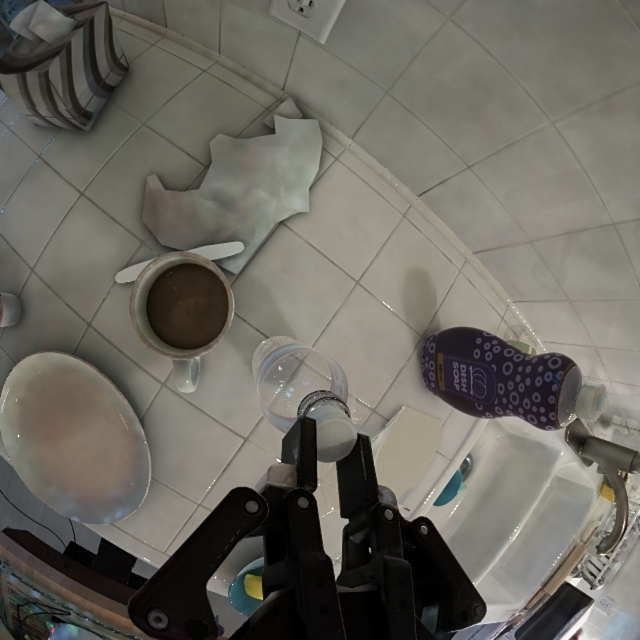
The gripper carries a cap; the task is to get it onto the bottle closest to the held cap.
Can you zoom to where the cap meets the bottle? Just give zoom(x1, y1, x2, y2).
zoom(270, 370, 370, 470)
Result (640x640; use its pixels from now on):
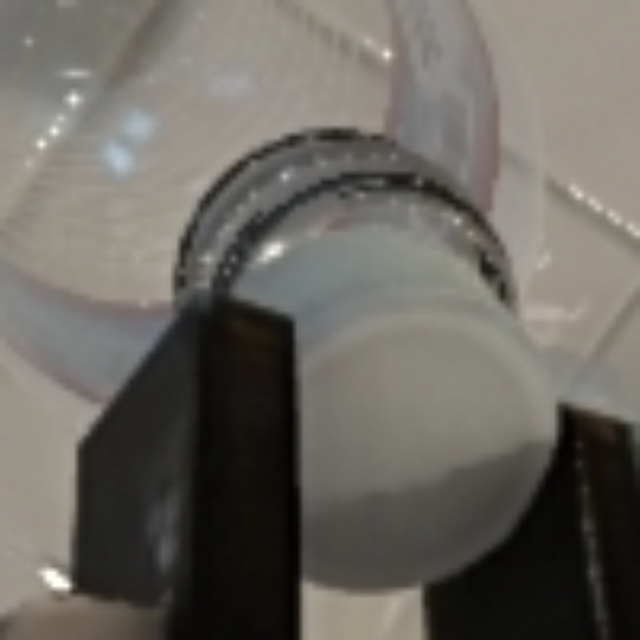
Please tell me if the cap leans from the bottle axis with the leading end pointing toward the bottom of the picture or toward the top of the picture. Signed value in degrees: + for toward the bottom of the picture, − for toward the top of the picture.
-4.8
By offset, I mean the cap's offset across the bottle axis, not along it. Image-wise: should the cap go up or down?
Up
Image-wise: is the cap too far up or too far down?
Too far down
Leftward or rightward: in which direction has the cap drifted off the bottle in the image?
Leftward
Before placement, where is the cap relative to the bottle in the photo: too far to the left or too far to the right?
It's too far to the left.
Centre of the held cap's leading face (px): (350, 378)
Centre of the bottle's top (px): (380, 341)
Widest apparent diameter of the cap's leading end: 333 px
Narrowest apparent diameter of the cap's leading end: 282 px
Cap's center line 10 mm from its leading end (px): (389, 436)
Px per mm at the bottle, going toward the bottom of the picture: 11.7
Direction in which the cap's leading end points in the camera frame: [-0.27, -0.11, 0.96]
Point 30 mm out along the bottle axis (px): (510, 491)
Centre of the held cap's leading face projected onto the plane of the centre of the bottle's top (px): (339, 364)
